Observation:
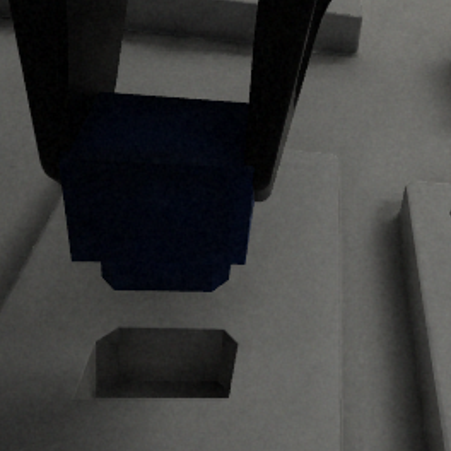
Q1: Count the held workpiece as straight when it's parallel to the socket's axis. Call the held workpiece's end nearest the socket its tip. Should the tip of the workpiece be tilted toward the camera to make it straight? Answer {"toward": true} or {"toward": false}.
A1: {"toward": true}

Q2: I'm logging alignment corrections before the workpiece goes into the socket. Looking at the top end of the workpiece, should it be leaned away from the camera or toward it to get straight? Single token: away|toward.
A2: away

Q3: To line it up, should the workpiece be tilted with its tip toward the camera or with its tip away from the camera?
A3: Tilt it 6° with its tip toward the camera.

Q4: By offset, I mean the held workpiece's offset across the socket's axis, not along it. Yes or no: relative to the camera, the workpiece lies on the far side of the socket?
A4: Yes
